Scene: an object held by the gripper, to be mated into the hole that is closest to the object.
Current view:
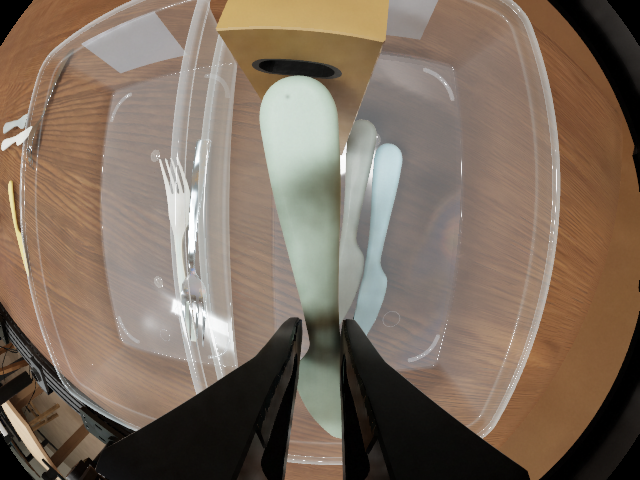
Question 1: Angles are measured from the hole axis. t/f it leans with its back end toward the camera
false
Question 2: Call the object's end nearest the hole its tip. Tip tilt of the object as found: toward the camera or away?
As found, the tip is tilted 8° toward the camera.
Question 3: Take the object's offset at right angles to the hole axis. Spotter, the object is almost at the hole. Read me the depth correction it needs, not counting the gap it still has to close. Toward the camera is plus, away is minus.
-2.1 mm
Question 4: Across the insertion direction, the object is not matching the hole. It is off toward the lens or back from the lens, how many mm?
Toward the lens, 2.1 mm.
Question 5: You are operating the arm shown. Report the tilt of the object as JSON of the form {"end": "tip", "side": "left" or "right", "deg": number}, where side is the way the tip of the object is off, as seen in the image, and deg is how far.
{"end": "tip", "side": "left", "deg": 17}
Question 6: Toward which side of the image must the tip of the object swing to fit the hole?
Right
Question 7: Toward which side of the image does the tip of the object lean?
Left
